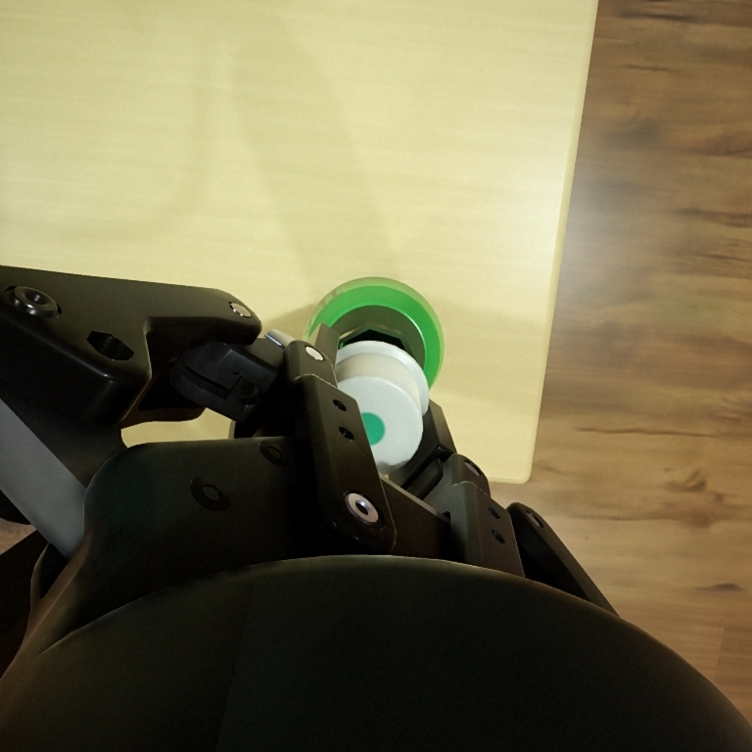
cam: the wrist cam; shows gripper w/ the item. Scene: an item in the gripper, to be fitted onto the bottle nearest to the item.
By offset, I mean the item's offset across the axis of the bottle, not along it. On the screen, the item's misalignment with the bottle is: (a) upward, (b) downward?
(b) downward
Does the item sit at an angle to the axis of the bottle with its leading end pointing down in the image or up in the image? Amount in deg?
up, 11°
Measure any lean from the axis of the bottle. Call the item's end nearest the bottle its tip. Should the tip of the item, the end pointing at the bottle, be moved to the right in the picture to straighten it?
No
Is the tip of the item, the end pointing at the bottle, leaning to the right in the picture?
Yes
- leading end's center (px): [370, 396]
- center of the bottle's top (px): [373, 370]
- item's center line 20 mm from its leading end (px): [366, 423]
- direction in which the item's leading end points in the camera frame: [0.04, -0.34, 0.94]
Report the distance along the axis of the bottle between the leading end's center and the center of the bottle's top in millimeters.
Unclear when looking along the axis: probably 0 to 11 mm. A look from the side would help.
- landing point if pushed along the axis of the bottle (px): [370, 393]
